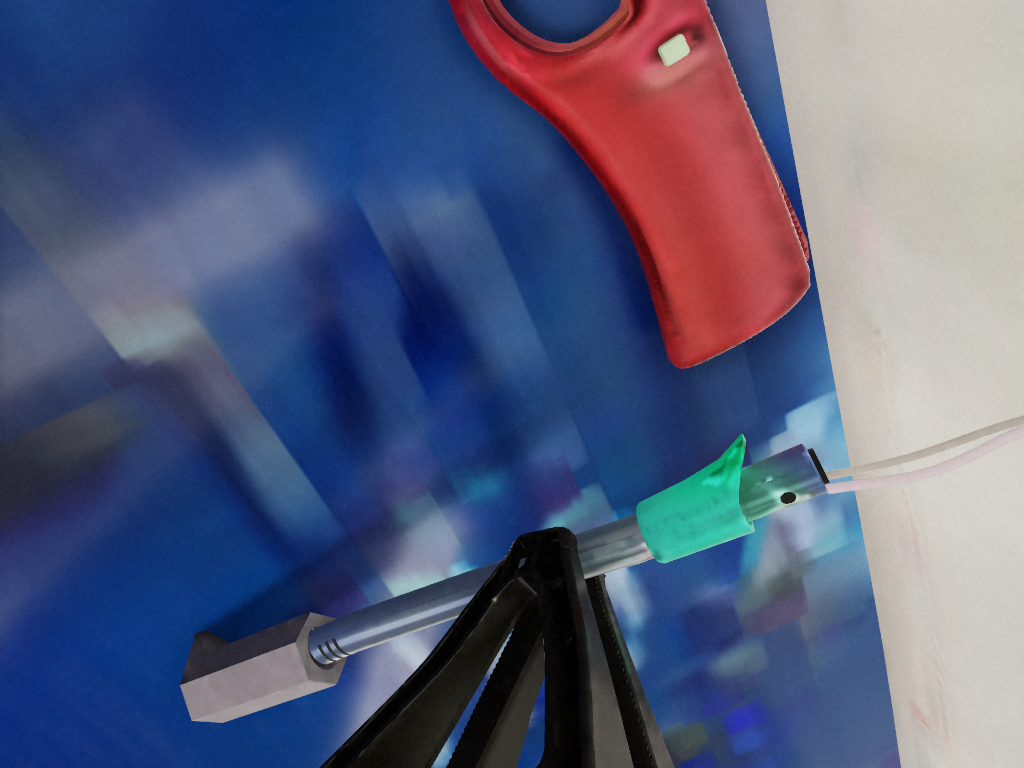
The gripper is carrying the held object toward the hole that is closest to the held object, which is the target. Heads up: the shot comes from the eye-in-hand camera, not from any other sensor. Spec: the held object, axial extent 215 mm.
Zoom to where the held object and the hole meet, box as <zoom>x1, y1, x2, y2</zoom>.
<zoom>250, 540, 450, 740</zoom>
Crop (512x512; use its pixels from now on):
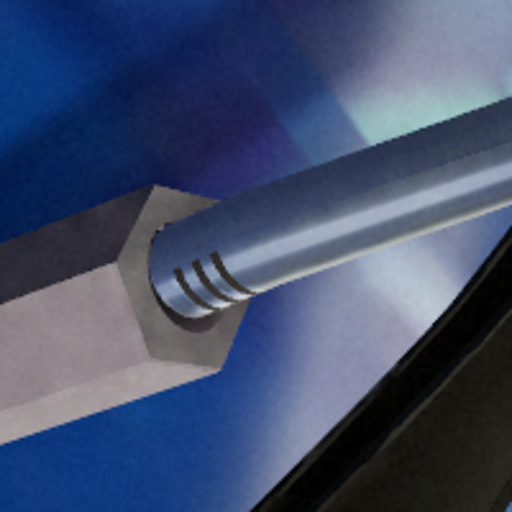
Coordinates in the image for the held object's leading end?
(177, 273)
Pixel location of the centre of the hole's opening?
(188, 276)
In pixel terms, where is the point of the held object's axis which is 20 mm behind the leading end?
(326, 219)
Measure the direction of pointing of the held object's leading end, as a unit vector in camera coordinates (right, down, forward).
[-0.85, 0.41, 0.35]
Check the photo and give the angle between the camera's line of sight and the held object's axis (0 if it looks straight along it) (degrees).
47.3
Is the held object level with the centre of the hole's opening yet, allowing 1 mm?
No
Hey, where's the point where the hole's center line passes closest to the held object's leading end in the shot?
(208, 268)
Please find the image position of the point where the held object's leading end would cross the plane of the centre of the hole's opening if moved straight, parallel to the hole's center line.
(157, 280)
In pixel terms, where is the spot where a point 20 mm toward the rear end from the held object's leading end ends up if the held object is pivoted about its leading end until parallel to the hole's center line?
(326, 219)
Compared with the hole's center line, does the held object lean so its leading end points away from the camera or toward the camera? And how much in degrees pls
0.1° toward
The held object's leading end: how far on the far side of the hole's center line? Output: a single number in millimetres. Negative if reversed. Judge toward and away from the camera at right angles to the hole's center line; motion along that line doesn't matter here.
-4.5
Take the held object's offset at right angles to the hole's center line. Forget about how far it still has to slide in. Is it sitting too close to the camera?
Yes
